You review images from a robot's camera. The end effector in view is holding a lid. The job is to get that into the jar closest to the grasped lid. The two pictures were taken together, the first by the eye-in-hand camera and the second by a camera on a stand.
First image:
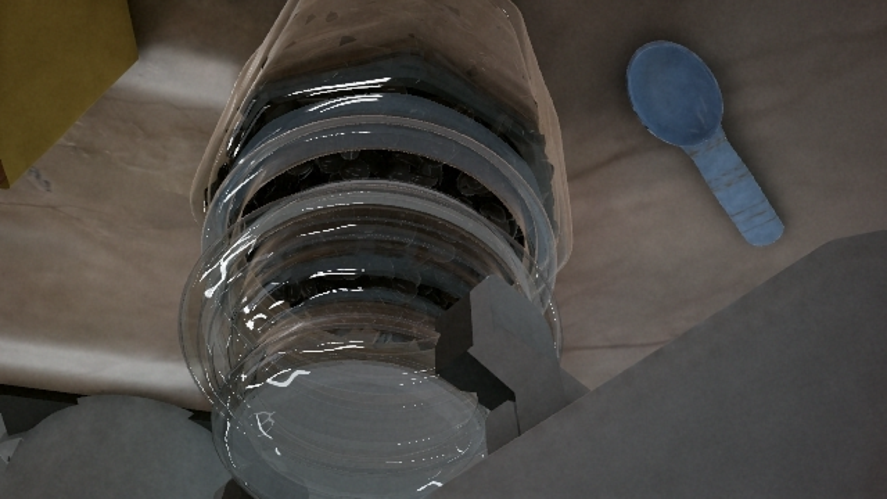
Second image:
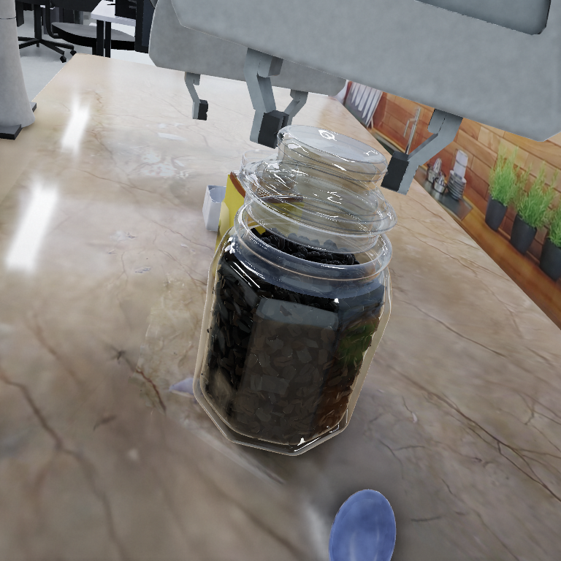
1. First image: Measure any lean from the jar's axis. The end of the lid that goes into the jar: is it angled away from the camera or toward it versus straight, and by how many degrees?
Away from the camera, 5°

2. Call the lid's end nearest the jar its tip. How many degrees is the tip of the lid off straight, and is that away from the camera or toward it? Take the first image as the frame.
5°, away from the camera

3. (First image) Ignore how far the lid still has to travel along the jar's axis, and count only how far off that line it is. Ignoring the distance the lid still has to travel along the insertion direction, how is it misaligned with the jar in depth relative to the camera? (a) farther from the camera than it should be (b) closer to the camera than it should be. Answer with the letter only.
a
